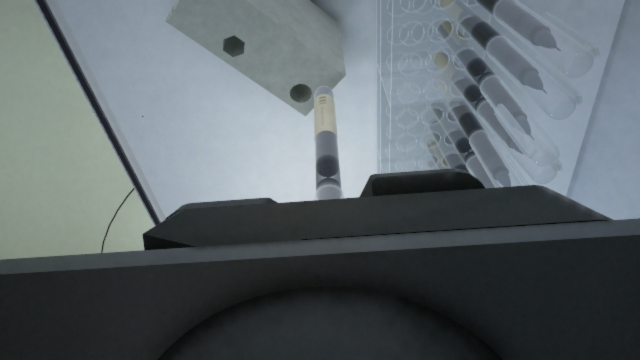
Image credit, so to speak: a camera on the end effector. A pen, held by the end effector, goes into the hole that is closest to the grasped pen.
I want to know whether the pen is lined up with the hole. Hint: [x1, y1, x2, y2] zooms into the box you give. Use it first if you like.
[260, 0, 380, 120]
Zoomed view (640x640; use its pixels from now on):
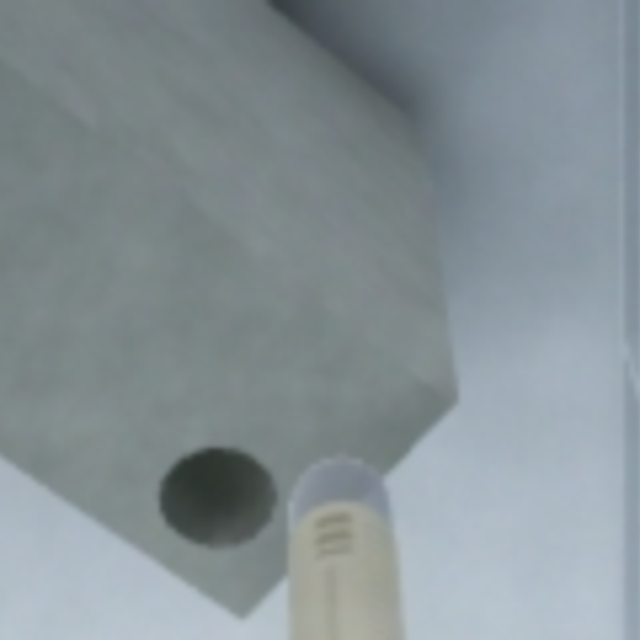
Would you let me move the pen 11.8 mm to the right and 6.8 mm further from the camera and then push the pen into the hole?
Not yet. That move goes the wrong way. Swing the pen's rear end 4 deg further from the camera, pivoting on its leading end. Shift the pen 11.8 mm to the left and 6.8 mm further from the camera. Then push it straight in.
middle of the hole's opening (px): [218, 499]
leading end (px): [339, 493]
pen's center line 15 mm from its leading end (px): [343, 572]
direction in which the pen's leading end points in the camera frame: [-0.02, -0.62, 0.78]
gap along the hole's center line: 10.5 mm
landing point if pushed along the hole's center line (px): [335, 436]
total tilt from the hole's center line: 4 deg
